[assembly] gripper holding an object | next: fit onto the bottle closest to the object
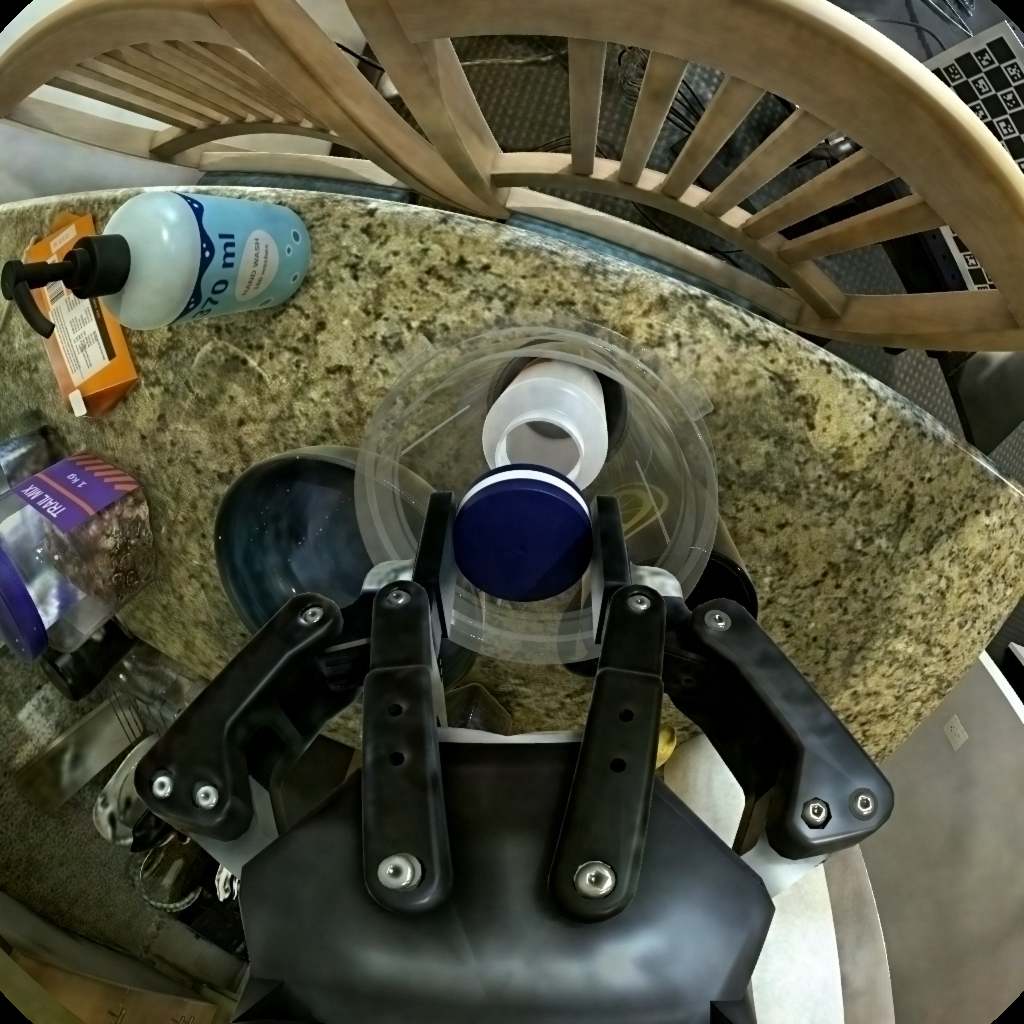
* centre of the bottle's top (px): x=538, y=460
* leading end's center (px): x=523, y=523
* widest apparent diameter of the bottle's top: 89 px
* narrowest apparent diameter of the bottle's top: 82 px
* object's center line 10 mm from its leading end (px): x=522, y=543
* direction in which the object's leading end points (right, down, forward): [0.05, -0.53, 0.85]
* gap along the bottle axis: 34.4 mm
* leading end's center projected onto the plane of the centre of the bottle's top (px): x=536, y=479
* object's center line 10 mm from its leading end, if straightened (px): x=518, y=540

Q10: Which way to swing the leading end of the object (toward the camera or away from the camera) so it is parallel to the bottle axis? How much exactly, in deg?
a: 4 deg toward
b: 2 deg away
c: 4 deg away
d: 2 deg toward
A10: c

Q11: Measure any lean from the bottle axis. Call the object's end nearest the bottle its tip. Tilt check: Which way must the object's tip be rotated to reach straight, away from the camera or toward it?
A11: The tip must be rotated 4° away from the camera.

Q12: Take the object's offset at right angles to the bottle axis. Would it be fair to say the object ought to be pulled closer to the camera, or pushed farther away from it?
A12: pulled

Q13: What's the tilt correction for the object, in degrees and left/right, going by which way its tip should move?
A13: 7° right
